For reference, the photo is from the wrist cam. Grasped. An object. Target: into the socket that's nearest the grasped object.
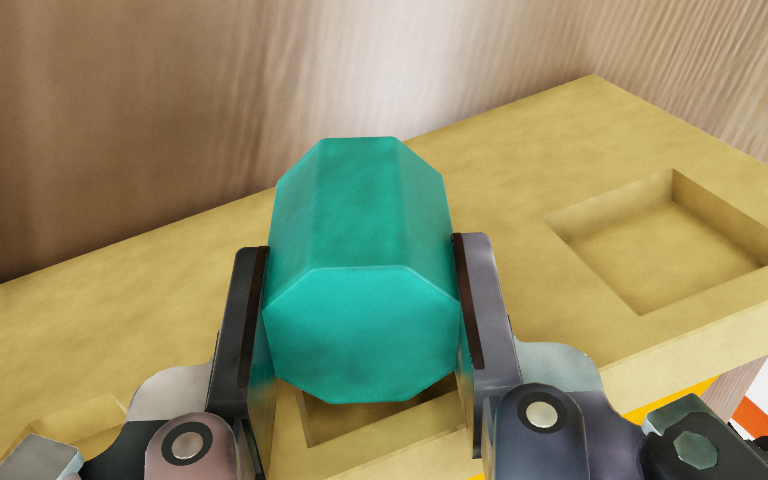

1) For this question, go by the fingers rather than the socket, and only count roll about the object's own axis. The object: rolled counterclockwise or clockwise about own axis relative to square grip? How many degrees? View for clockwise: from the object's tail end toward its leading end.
1° clockwise
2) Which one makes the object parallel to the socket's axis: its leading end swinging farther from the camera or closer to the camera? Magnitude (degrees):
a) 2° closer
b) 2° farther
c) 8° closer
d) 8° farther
c
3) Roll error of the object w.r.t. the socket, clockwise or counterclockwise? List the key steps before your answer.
Across its leading end, its midline runs from (325, 328) to (407, 325)
Matched to the socket, that would run from (326, 336) to (405, 317)
So it's rolled about 15° clockwise
Final answer: clockwise
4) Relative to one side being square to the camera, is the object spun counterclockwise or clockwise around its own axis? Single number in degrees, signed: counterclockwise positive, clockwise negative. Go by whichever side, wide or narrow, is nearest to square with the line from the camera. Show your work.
Across its leading end, its midline runs from (325, 328) to (407, 325)
Square to the camera, that would run from (325, 328) to (407, 324)
So it's rolled about 1° clockwise
Final answer: -1
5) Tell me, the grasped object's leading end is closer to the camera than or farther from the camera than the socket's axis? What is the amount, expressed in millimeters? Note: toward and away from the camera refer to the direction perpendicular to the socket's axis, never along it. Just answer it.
0.3 mm farther
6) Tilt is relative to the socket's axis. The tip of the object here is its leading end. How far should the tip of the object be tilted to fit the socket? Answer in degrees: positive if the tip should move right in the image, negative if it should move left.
+11°
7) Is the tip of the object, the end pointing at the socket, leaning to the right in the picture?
No
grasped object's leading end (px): (366, 326)
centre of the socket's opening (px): (372, 342)
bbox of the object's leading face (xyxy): [321, 264, 413, 405]
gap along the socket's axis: 4.9 mm
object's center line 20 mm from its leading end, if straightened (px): (342, 257)
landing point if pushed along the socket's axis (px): (371, 342)
